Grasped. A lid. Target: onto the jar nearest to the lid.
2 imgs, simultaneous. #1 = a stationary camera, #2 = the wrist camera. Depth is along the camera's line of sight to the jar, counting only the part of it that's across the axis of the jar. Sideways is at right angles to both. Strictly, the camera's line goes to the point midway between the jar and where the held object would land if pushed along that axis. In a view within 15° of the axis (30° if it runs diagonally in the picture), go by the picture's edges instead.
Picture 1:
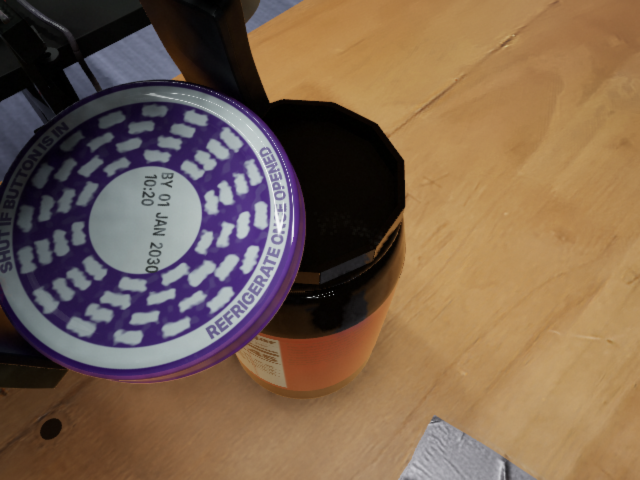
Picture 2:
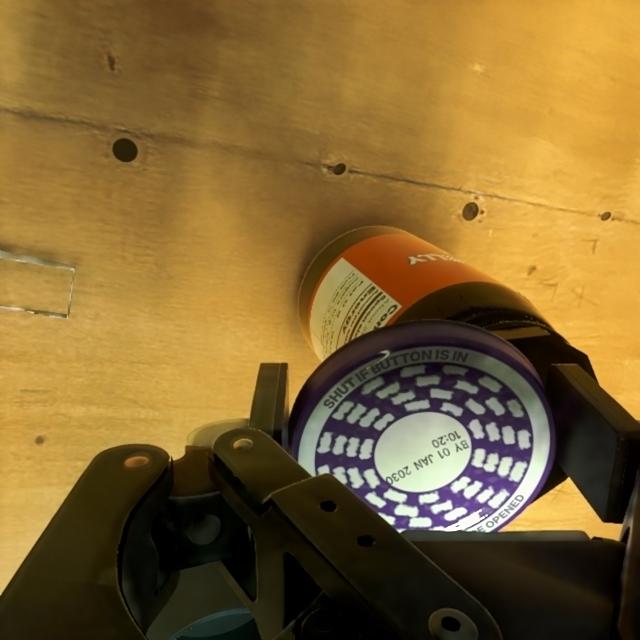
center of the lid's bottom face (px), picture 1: (157, 228)
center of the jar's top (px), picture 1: (298, 176)
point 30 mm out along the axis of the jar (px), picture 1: (294, 93)
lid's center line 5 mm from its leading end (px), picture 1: (148, 221)
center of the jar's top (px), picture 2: (515, 428)
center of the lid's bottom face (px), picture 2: (417, 436)
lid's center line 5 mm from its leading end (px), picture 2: (421, 448)
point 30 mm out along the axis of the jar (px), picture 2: (579, 485)
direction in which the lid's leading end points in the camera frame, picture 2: [-0.04, -0.43, 0.90]
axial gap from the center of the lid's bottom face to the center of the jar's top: 14.0 mm
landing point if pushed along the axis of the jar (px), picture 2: (396, 411)
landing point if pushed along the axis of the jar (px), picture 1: (173, 257)

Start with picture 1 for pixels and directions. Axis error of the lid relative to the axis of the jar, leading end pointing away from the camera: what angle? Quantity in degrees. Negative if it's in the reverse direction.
13

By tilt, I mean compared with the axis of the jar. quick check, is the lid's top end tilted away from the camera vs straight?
no

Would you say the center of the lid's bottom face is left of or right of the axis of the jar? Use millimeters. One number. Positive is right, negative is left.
-36.8

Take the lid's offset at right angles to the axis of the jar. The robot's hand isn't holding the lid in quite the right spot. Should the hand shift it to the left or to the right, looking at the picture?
It should shift it to the right.

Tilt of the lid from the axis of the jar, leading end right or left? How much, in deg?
right, 7°

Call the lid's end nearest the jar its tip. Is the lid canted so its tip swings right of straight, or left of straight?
Right

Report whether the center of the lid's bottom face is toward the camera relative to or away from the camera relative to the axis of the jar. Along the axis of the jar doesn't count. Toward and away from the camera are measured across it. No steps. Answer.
toward

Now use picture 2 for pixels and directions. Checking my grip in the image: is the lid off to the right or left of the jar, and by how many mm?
Left, 20.5 mm

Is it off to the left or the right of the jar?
left
